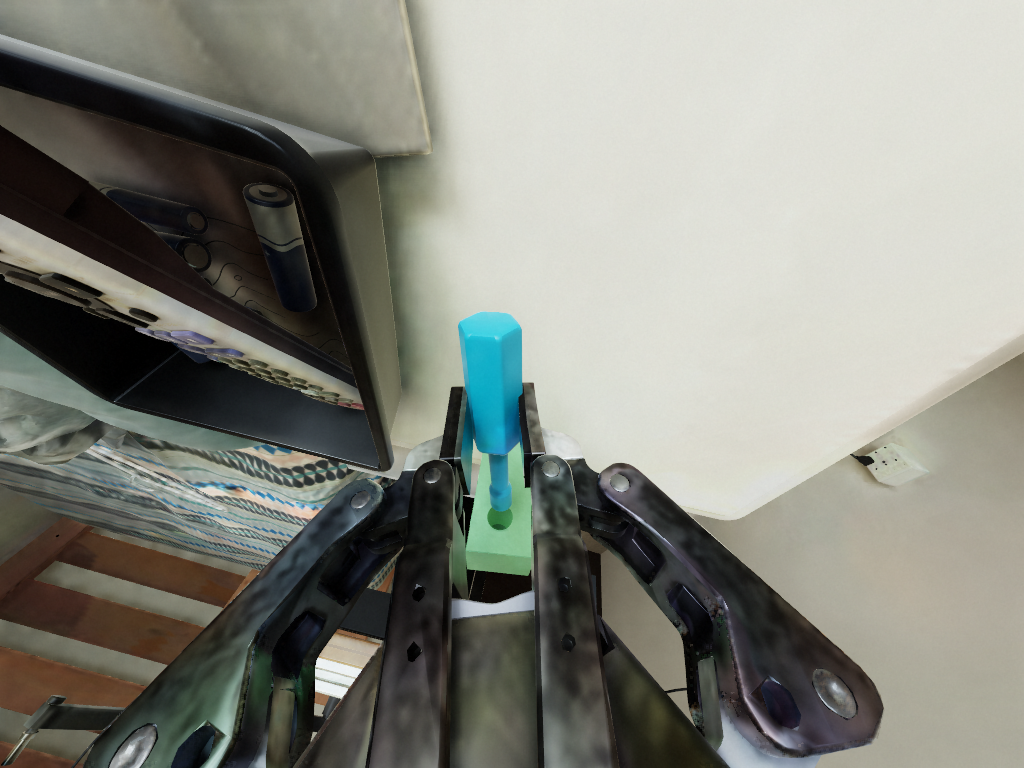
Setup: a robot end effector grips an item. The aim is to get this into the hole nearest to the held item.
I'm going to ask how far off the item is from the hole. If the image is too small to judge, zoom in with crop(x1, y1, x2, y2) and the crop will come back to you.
crop(450, 420, 570, 540)
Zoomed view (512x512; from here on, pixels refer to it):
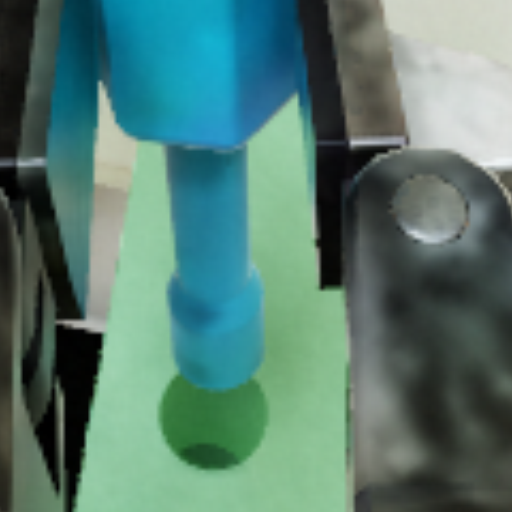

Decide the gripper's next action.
Swing the item's tail end 5° right and 6° towards the camera, pivoting on its leading end. Move the item 0.0016 m towards the camera. Then guide it straight in.

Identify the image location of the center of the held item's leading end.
(219, 348)

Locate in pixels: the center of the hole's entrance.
(213, 413)

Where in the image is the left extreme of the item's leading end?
(172, 344)

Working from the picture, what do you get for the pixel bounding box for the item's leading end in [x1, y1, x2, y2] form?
[172, 306, 265, 392]

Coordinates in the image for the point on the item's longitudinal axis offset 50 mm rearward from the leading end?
(204, 86)

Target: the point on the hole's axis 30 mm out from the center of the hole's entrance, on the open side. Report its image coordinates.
(225, 310)

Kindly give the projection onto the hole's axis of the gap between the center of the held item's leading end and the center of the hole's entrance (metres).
0.0164 m

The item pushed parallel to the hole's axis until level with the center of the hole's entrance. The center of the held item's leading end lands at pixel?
(212, 401)
